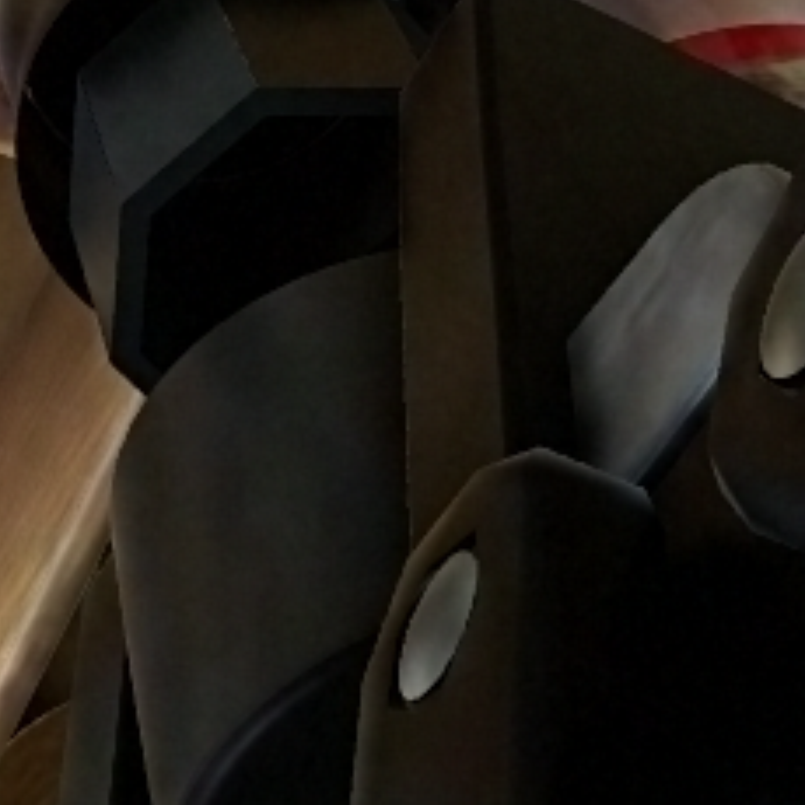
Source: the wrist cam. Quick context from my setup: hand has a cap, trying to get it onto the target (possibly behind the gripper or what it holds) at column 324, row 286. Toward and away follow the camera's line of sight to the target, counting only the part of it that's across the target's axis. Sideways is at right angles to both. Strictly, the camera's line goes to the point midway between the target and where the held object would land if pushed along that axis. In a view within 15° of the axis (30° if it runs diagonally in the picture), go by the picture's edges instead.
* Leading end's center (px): (412, 482)
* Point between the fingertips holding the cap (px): (473, 384)
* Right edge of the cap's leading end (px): (704, 375)
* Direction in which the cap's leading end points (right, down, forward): [-0.16, -0.69, 0.71]
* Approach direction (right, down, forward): [-0.17, -0.51, 0.84]
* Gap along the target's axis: 18.4 mm
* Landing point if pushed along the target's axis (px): (327, 287)

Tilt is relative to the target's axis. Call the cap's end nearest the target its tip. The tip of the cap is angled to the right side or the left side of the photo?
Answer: It is angled to the right side.

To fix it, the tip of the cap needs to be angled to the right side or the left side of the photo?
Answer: It needs to be angled to the left side.

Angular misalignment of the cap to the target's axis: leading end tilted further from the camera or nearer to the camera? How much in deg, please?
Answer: 12 deg nearer

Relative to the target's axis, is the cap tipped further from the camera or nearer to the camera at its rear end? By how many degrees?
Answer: 12 deg further

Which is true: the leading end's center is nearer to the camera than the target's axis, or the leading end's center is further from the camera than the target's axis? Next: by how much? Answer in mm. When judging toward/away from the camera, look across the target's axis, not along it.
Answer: 0.1 mm further
